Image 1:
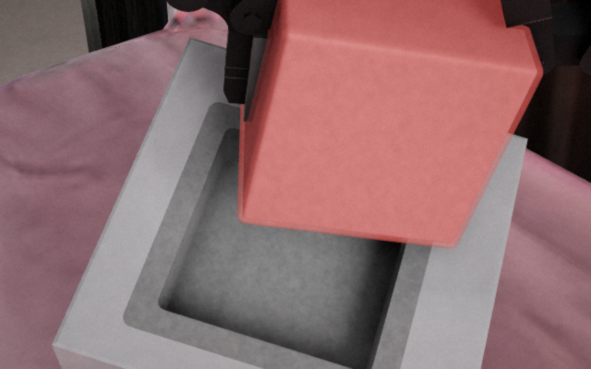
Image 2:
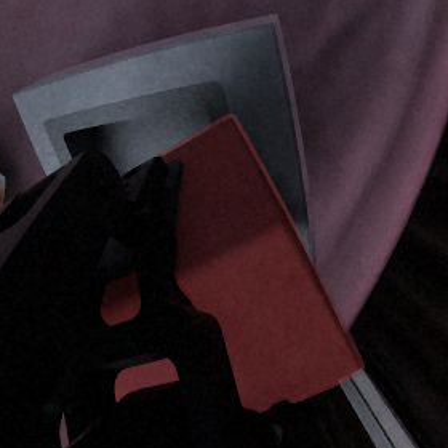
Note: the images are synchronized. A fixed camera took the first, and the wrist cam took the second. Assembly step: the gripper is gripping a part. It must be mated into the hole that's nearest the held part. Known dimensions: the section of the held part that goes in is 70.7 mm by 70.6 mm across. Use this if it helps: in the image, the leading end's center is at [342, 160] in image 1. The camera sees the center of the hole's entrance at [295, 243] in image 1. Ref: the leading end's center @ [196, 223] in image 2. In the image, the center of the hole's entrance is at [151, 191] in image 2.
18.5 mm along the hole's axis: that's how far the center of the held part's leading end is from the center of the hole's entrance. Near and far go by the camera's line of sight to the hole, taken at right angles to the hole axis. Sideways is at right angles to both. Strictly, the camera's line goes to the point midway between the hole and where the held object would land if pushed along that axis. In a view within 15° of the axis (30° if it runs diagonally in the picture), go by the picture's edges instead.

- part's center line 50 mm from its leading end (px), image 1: [383, 38]
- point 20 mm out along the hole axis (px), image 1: [301, 217]
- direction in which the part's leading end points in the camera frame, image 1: [-0.20, 0.70, 0.68]
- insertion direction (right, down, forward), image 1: [-0.09, 0.47, 0.88]
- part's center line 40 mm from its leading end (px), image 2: [205, 292]
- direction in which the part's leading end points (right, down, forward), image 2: [-0.06, -0.45, 0.89]
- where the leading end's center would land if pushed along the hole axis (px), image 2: [206, 199]
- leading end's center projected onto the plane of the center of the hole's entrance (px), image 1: [335, 186]
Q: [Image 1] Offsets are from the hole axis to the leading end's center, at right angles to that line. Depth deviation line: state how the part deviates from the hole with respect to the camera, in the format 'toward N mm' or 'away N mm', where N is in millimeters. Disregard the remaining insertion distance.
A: away 25.0 mm
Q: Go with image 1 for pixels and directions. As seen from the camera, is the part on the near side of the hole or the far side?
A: far
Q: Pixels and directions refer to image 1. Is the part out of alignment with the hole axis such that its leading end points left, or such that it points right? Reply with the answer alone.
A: left
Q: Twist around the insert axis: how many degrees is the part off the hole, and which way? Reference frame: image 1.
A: 15.3°, counterclockwise
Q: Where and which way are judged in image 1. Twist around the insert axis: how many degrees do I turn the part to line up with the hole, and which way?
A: 15.3°, clockwise
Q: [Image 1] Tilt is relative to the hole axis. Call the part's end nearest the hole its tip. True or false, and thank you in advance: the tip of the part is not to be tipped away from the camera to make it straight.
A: False
